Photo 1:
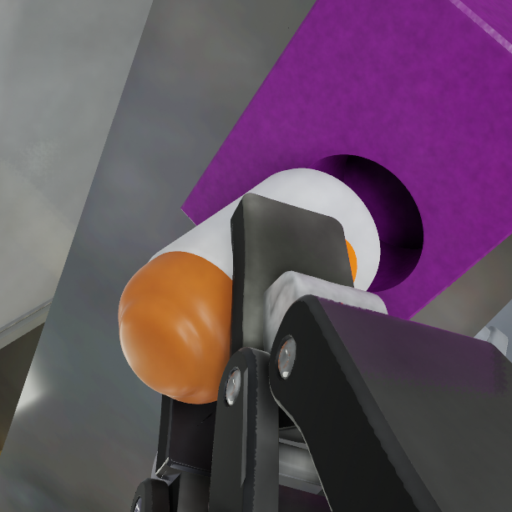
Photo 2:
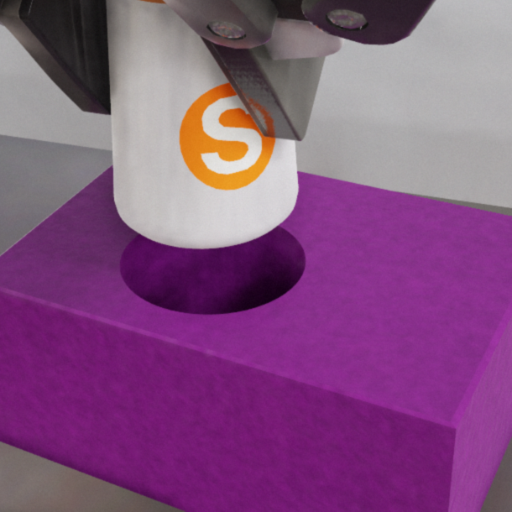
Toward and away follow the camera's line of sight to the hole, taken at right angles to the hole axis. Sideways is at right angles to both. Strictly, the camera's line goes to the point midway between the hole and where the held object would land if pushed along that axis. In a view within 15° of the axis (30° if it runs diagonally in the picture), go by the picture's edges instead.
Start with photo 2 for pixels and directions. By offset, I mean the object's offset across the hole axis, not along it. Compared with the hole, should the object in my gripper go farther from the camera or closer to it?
It should go closer to the camera.
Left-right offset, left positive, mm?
0.6 mm
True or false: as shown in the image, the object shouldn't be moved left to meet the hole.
True
